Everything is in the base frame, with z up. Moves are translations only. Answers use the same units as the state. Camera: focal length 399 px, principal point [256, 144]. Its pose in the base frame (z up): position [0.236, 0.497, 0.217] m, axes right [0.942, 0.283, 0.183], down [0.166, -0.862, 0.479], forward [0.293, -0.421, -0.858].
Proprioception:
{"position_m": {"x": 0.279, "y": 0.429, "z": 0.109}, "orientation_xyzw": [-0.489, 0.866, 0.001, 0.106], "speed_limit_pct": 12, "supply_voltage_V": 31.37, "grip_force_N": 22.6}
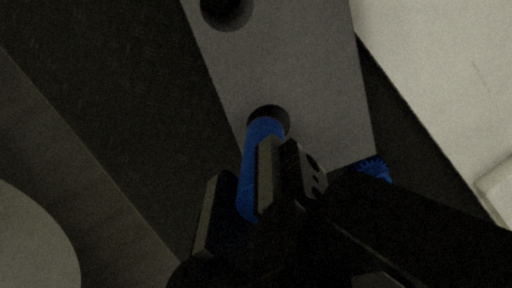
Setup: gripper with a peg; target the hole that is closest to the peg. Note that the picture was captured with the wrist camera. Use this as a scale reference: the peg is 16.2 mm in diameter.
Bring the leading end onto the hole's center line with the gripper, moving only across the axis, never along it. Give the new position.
{"x": 0.283, "y": 0.428, "z": 0.109}
